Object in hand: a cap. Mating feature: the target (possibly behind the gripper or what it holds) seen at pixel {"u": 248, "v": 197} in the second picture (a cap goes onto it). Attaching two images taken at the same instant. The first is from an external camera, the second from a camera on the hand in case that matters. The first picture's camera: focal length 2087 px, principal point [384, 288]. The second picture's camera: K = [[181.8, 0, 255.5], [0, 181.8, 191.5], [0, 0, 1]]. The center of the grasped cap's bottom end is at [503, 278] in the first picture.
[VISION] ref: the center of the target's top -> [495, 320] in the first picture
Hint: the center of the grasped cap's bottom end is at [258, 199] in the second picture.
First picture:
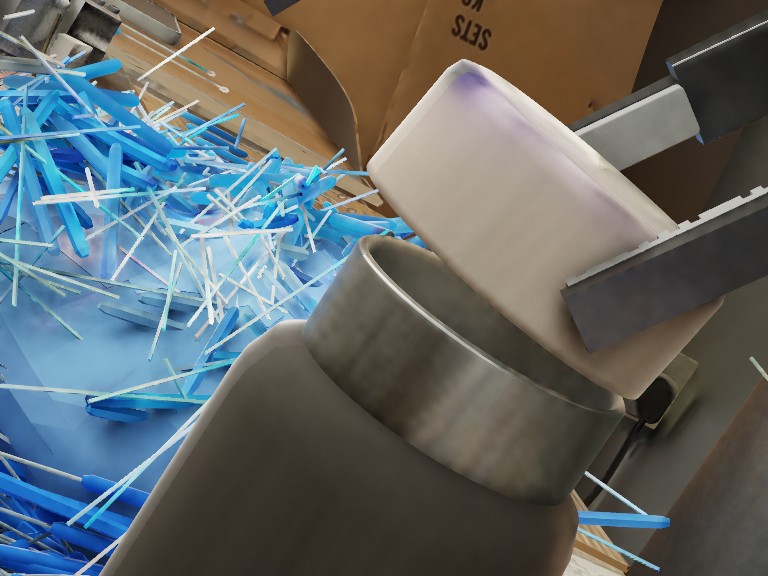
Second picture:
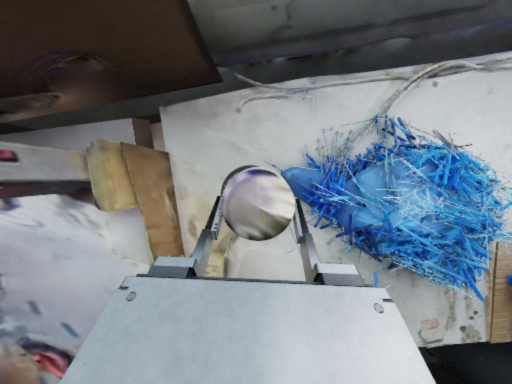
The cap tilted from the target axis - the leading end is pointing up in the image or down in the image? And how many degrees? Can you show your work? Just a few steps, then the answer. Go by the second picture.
Leading end at [258, 199]
20 mm back along its center line: [257, 205]
If it were straight, that would be at [258, 202]
The difference has a component of 2.8 px down in the image
At about 1.06 px/mm, that's 2.8 / 1.06 = 2.6 mm
Its back end leans asin(2.6 / 20) = 7° that way, so its leading end points up in the image
Answer: 7° up
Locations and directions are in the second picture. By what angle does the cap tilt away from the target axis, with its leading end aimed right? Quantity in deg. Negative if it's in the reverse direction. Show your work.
Leading end at [258, 199]
20 mm back along its center line: [257, 205]
If it were straight, that would be at [258, 202]
The difference has a component of 0.4 px left
At about 1.07 px/mm, that's 0.4 / 1.07 = 0.4 mm
Its back end leans asin(0.4 / 20) = 1° that way, so its leading end points right
Answer: 1
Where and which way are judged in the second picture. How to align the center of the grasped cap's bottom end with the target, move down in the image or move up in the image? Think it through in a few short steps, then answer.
Leading end at [258, 199], target at [248, 197]
Gap along the axis ≈ 5.6 mm
Pushed straight on, it lands at [258, 198]
Its miss has a component of 1.1 px down in the image
Scale that way ≈ 0.92 px/mm
Offset = 1.1 / 0.92 = 1.2 mm
Answer: up
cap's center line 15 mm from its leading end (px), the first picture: [555, 219]
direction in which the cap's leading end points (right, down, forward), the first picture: [-0.64, 0.75, 0.19]
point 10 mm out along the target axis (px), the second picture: [247, 198]
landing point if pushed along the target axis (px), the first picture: [487, 302]
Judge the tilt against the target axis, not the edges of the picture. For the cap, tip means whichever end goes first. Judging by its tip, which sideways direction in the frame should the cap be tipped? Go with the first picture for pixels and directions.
Right
